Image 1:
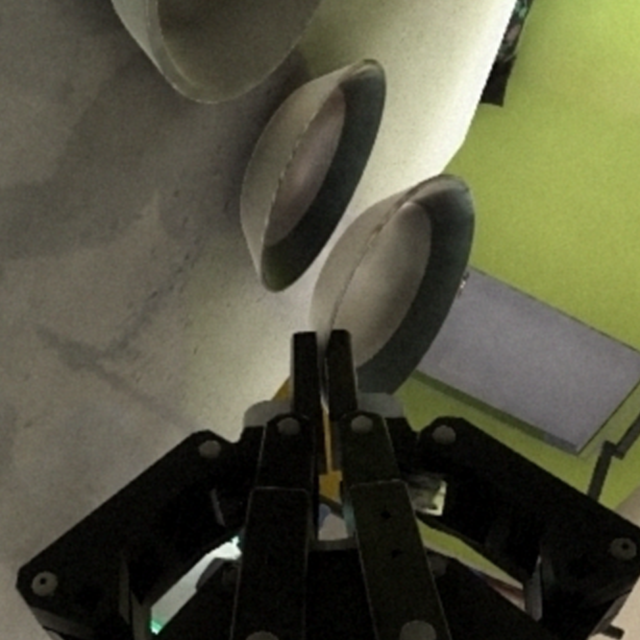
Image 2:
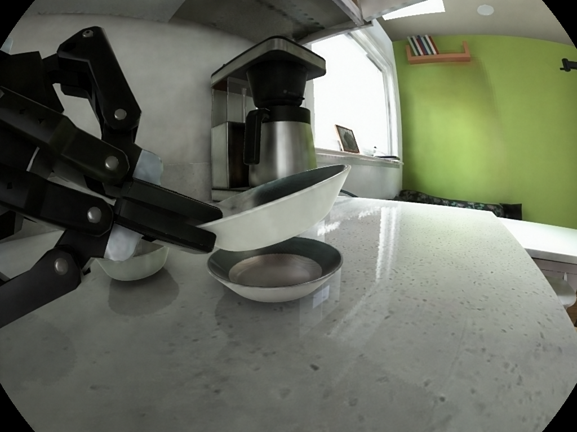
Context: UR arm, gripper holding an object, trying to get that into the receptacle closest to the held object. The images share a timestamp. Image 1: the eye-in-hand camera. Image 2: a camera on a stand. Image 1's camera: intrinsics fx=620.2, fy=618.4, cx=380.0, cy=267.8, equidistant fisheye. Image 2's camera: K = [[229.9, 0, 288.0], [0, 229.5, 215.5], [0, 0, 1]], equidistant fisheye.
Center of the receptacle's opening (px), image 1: [328, 177]
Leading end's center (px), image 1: [359, 278]
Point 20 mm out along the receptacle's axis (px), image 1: [379, 200]
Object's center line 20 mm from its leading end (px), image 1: [407, 302]
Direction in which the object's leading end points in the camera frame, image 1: [-0.81, -0.39, 0.43]
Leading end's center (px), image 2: [275, 227]
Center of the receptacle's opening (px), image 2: [274, 255]
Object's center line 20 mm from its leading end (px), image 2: [262, 190]
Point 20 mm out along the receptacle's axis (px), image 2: [273, 226]
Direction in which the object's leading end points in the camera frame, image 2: [0.32, 0.92, 0.23]
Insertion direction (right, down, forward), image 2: [0.02, 0.98, 0.20]
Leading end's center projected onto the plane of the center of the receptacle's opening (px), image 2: [277, 272]
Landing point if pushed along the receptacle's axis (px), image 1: [294, 246]

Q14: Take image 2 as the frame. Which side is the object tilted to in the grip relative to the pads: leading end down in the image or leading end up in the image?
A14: Down

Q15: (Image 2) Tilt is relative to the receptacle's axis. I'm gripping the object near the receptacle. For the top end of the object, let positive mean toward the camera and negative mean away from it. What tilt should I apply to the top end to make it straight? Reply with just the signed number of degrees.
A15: -2

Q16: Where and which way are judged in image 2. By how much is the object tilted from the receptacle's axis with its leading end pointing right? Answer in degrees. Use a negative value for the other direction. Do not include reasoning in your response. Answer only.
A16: 17

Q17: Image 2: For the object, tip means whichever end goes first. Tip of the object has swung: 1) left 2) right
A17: 2

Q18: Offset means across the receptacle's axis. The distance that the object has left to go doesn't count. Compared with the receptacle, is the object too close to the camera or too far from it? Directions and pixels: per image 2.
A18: Too close

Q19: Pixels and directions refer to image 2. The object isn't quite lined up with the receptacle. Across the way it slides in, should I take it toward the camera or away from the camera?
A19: away

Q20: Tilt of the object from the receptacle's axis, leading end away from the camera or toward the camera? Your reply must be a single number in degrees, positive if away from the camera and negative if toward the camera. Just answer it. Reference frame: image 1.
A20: 17

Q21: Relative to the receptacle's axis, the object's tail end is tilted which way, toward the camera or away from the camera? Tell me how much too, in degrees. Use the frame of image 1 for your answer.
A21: Toward, 17°
